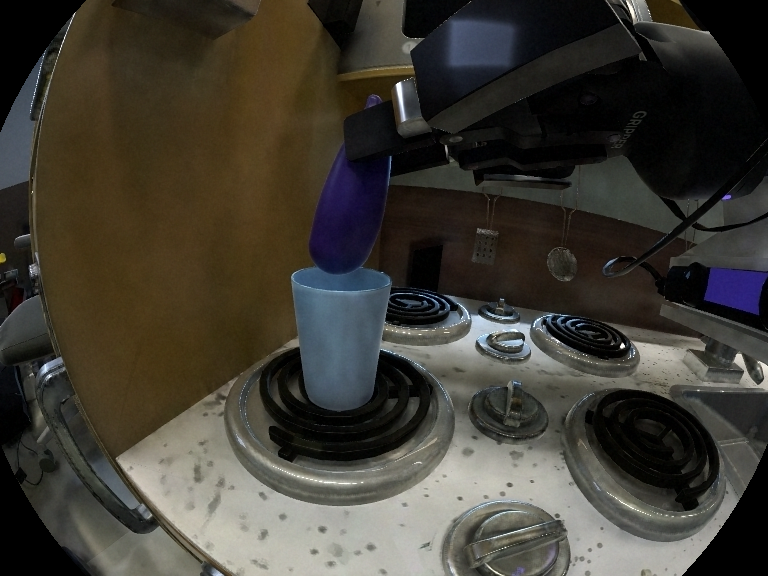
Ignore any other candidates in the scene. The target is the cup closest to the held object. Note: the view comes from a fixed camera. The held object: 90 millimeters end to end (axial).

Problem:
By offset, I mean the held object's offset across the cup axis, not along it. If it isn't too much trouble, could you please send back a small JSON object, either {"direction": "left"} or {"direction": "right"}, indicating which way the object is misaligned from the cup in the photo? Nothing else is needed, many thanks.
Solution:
{"direction": "left"}

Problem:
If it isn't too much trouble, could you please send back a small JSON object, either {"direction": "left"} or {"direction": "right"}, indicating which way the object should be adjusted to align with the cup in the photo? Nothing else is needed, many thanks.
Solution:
{"direction": "right"}

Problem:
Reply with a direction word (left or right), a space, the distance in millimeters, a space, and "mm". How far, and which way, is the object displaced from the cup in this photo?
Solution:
left 4.8 mm

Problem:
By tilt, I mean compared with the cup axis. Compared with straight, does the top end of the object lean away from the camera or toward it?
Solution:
toward

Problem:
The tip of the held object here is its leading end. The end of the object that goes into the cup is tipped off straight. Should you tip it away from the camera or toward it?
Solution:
toward

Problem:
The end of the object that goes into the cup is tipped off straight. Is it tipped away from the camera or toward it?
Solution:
away

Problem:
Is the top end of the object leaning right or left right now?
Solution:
Right

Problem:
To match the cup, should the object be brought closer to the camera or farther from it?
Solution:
Closer
